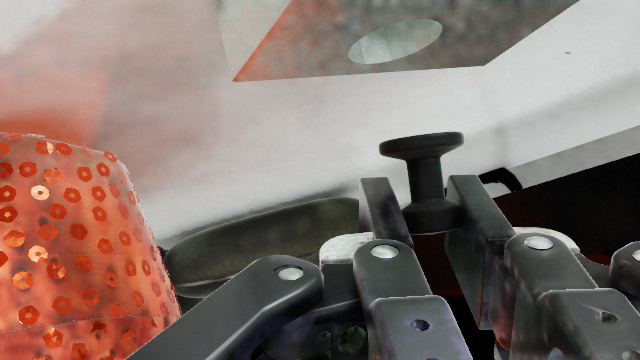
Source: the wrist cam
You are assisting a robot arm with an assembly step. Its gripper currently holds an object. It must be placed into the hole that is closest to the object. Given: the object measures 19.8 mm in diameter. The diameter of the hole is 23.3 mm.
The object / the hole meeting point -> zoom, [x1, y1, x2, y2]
[270, 0, 570, 300]
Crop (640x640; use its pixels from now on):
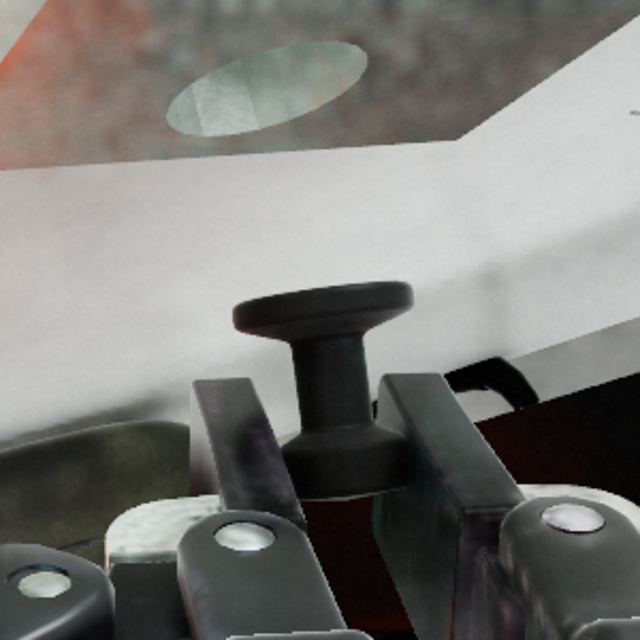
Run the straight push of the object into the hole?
Not yet. Tilt the object's tail end 9° right and 9° towards the camera, pivoting on its leading end. Then slide it straight in.
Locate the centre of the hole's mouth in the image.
(266, 91)
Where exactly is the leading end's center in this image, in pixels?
(320, 292)
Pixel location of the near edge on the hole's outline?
(256, 53)
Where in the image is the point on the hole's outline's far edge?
(276, 124)
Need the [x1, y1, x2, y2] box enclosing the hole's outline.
[166, 41, 367, 136]
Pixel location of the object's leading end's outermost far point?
(324, 298)
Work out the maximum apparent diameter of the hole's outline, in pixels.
209
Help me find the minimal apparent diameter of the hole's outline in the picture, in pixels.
73
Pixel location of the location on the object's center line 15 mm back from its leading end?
(338, 428)
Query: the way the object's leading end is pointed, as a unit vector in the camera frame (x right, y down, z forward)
[-0.12, -0.99, 0.02]
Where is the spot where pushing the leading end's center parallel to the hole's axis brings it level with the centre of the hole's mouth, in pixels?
(263, 93)
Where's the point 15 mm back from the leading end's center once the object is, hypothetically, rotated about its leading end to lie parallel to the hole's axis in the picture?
(358, 422)
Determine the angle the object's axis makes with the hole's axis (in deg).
12
